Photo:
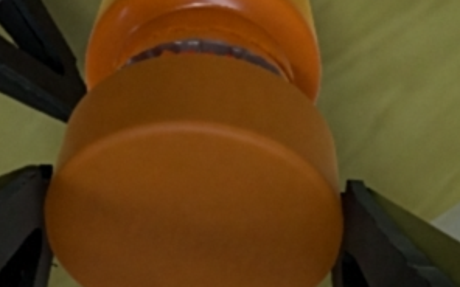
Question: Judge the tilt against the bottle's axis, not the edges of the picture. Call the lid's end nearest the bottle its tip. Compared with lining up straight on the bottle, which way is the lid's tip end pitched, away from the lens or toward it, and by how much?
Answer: Toward the lens, 5°
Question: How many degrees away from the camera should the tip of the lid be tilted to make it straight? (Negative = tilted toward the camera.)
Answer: 5°
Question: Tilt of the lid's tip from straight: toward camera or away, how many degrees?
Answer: Toward, 5°
